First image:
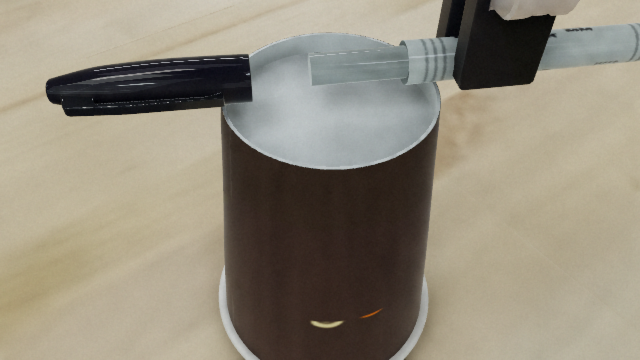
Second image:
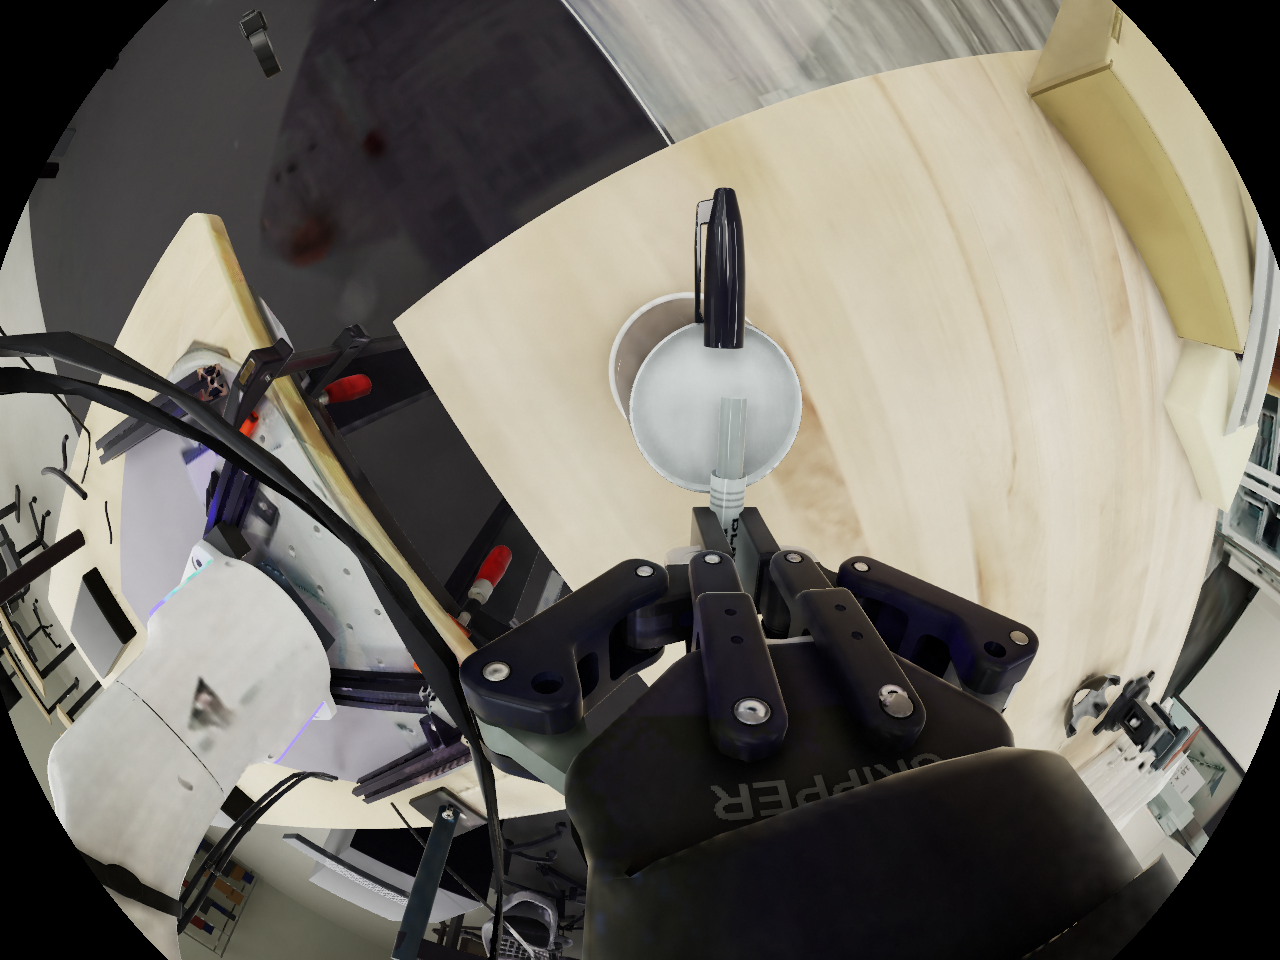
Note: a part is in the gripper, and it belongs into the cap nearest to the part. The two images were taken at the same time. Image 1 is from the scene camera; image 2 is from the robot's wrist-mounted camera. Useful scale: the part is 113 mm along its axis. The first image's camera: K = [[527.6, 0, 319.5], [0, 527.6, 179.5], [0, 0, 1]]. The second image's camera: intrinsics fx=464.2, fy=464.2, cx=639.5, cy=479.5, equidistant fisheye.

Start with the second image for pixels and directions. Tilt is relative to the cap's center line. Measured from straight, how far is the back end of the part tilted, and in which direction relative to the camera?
2°, toward the camera
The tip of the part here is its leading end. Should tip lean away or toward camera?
toward
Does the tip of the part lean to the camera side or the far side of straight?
It leans to the far side, by 2°.
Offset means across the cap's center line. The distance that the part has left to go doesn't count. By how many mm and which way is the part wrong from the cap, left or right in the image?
3.9 mm right
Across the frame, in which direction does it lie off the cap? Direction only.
right
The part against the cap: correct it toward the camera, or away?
toward the camera
